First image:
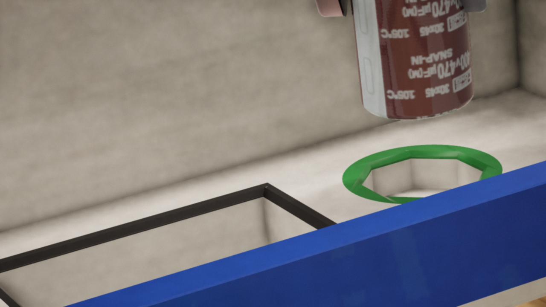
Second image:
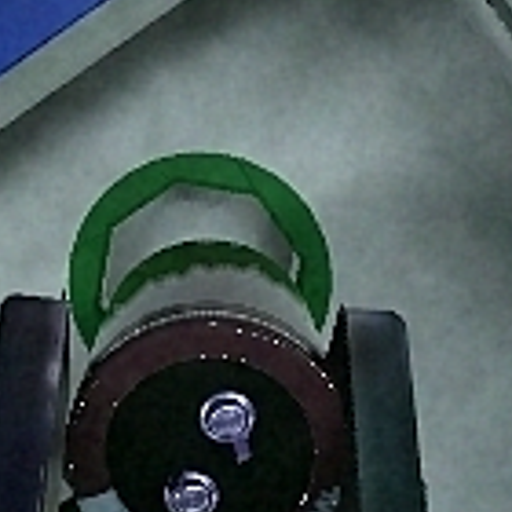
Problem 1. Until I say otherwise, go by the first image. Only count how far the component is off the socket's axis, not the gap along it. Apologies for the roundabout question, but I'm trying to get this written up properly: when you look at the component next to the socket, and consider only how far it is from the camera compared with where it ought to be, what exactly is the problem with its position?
It's too close to the camera

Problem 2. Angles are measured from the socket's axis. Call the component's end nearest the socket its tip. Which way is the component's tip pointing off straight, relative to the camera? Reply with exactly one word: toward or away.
away

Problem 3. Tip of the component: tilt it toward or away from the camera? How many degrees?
Toward, 2°

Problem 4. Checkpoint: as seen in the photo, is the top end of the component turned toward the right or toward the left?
left
